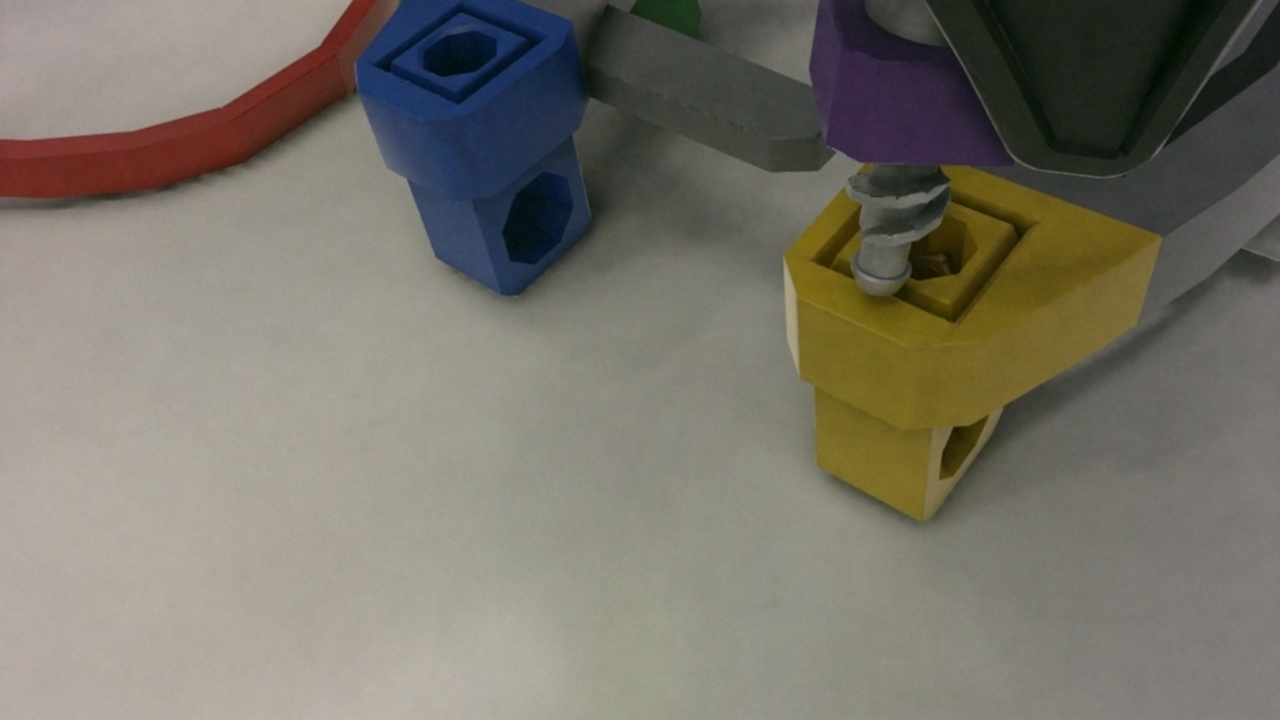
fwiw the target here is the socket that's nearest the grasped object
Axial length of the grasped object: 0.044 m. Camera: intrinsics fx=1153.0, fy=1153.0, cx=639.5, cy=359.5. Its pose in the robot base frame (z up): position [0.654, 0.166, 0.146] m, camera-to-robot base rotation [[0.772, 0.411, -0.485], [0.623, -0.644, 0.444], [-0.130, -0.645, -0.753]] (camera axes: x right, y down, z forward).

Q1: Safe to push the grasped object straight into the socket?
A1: Not yet. Swing the grasped object's top 8 degrees left and 8 degrees toward the camera, pivoting on its bottom. Move the grasped object 5.3 mm right and 9.9 mm away from the camera. Then guide it straight in.
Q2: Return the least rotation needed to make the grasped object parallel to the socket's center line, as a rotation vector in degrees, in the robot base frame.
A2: [11, -3, 0]
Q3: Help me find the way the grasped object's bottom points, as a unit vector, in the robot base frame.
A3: [-0.06, -0.19, -0.98]
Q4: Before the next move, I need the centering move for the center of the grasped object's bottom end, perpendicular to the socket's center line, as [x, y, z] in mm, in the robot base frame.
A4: [0.0, 11.2, 0.0]
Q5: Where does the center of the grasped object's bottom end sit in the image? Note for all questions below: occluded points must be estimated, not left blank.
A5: (877, 283)
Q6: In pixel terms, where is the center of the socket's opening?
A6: (924, 239)
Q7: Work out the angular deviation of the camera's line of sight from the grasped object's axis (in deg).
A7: 52 degrees
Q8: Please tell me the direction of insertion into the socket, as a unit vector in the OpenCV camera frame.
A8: [0.13, 0.65, 0.75]
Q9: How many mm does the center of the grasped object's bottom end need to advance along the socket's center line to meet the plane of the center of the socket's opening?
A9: 2.2 mm
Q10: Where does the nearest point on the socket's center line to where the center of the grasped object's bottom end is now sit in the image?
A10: (925, 226)
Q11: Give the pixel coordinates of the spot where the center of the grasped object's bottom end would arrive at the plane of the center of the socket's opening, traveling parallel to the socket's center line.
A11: (876, 296)
